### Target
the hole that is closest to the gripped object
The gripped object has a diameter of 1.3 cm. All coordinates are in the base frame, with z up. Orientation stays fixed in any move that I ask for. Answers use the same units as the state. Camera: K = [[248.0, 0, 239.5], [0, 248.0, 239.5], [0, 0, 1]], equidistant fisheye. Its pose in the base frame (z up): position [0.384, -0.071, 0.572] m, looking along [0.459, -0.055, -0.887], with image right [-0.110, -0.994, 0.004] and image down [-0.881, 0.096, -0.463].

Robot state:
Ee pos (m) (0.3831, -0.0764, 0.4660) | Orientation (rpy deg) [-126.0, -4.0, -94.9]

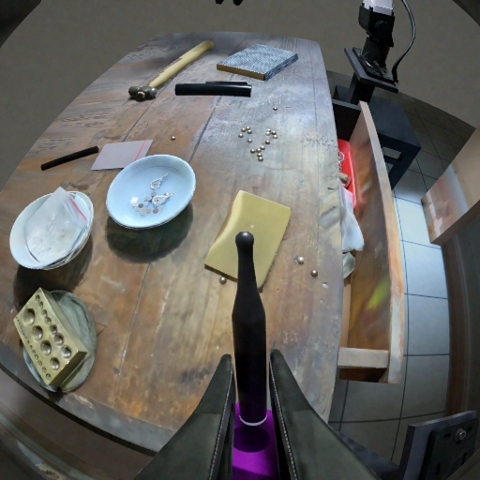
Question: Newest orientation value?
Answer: [-126.0, -4.0, -94.9]
